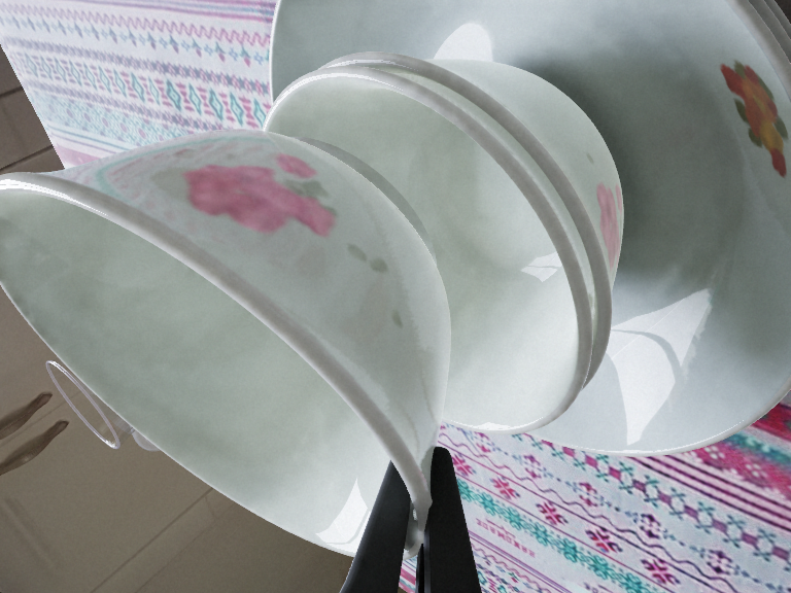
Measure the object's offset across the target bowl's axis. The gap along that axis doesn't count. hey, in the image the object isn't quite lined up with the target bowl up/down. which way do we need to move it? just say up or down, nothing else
down
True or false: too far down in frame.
False
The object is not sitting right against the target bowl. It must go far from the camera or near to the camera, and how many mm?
Far from the camera, by 6.8 mm.
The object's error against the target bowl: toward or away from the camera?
Toward
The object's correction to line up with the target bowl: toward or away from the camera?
Away
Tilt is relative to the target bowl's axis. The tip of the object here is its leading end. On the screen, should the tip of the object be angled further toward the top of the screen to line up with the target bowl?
No
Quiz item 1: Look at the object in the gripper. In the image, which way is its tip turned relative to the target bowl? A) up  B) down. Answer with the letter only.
A
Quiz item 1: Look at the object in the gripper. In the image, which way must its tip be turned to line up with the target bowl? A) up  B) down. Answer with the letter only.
B
